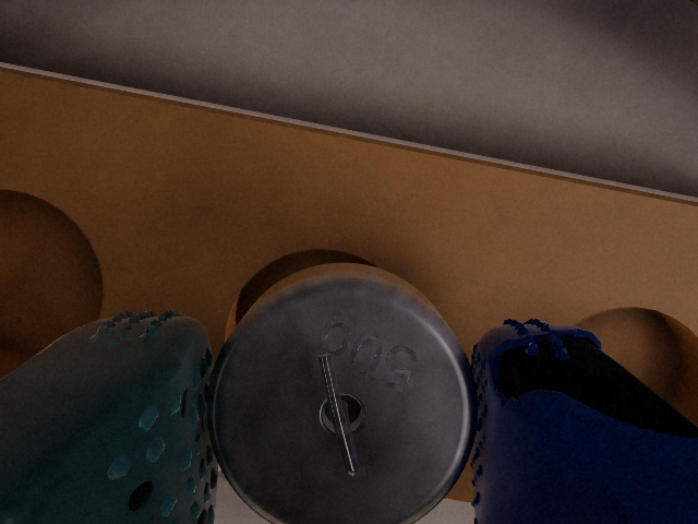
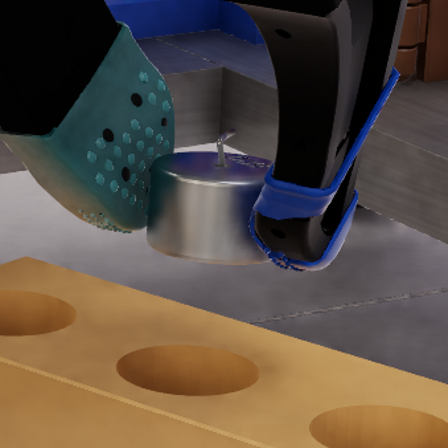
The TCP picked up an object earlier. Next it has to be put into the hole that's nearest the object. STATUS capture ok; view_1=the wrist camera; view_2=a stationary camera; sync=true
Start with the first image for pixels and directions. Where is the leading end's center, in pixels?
(343, 375)
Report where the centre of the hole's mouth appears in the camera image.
(320, 343)
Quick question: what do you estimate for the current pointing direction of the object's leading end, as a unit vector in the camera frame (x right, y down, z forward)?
[0.00, -0.10, 1.00]
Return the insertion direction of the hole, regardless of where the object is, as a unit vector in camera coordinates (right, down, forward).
[-0.02, -0.18, 0.98]
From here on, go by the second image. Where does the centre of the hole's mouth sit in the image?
(188, 369)
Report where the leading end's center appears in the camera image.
(215, 248)
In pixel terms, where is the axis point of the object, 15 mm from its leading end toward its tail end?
(222, 164)
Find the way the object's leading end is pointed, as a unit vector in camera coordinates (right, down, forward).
[-0.08, 0.96, 0.28]
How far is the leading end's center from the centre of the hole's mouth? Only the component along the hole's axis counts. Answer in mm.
22.4 mm
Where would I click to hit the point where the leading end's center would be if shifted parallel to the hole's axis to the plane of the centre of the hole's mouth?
(208, 368)
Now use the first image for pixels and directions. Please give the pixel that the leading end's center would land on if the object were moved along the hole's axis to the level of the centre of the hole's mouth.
(341, 322)
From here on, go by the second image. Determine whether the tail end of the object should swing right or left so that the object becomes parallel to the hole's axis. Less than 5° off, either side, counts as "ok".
ok
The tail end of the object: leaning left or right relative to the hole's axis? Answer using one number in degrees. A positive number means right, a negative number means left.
1
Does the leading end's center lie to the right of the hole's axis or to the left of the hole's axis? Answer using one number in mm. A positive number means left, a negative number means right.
-3.7
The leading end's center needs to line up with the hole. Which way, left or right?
left
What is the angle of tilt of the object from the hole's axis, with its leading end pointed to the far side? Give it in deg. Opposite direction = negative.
-5
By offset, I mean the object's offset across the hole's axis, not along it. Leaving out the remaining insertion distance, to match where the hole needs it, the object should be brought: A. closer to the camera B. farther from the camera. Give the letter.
A
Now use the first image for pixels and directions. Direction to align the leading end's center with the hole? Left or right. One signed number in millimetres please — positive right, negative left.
-2.7
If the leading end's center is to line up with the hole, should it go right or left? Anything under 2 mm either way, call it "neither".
left
